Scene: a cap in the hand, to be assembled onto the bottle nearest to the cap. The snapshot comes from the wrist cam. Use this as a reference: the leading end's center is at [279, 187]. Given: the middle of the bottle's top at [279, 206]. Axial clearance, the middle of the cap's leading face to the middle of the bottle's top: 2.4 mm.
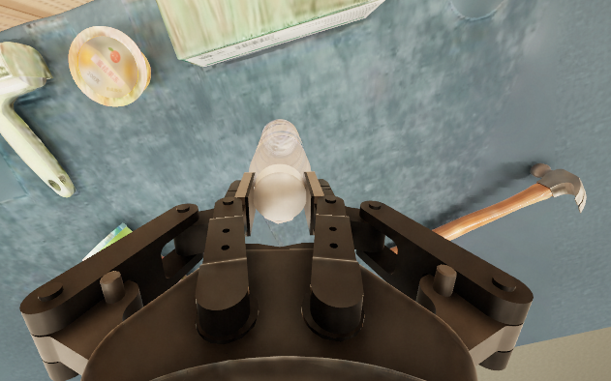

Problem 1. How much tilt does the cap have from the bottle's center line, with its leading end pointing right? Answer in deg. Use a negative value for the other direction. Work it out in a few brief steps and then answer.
Leading end at [279, 187]
10 mm back along its center line: [279, 194]
If it were straight, that would be at [279, 194]
The difference has a component of 0.0 px right
At about 1.75 px/mm, that's 0.0 / 1.75 = 0.0 mm
Its tail end leans asin(0.0 / 10) = 0° that way
=> 0
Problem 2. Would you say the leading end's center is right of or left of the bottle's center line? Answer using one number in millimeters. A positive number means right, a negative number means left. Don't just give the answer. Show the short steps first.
Leading end at [279, 187], bottle at [279, 206]
Gap along the axis ≈ 2.4 mm
Pushed straight on, it lands at [279, 186]
Its miss has a component of 0.3 px left
Scale that way ≈ 1.6 px/mm
Offset = 0.3 / 1.6 = 0.2 mm
=> -0.2
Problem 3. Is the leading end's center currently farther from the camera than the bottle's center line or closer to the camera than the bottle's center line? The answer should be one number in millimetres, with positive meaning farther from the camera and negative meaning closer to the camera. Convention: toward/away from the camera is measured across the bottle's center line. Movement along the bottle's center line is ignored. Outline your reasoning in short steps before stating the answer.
Leading end at [279, 187], bottle at [279, 206]
Gap along the axis ≈ 2.4 mm
Pushed straight on, it lands at [279, 186]
Its miss has a component of 20.4 px closer to the camera
Scale that way ≈ 1.47 px/mm
Offset = 20.4 / 1.47 = 13.9 mm
=> -13.9
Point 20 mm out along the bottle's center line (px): [279, 222]
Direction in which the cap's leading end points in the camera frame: [-0.01, -0.33, 0.94]
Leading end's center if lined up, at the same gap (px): [279, 208]
